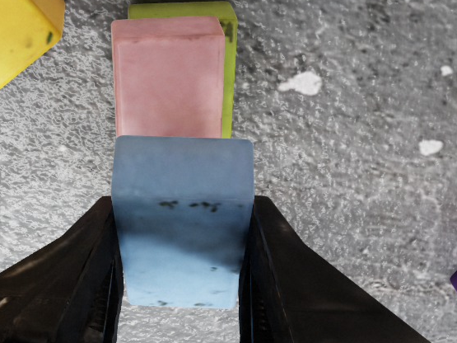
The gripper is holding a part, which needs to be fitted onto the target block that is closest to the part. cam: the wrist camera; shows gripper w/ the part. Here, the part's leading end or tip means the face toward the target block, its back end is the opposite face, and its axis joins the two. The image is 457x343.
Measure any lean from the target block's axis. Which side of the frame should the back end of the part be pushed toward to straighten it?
Right
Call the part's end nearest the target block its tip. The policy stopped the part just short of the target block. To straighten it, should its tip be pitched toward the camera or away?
Its tip should be pitched away from the camera.
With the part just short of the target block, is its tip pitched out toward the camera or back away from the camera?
Out toward the camera
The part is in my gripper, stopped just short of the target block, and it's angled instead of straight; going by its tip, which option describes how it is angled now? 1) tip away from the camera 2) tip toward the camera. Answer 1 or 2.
2
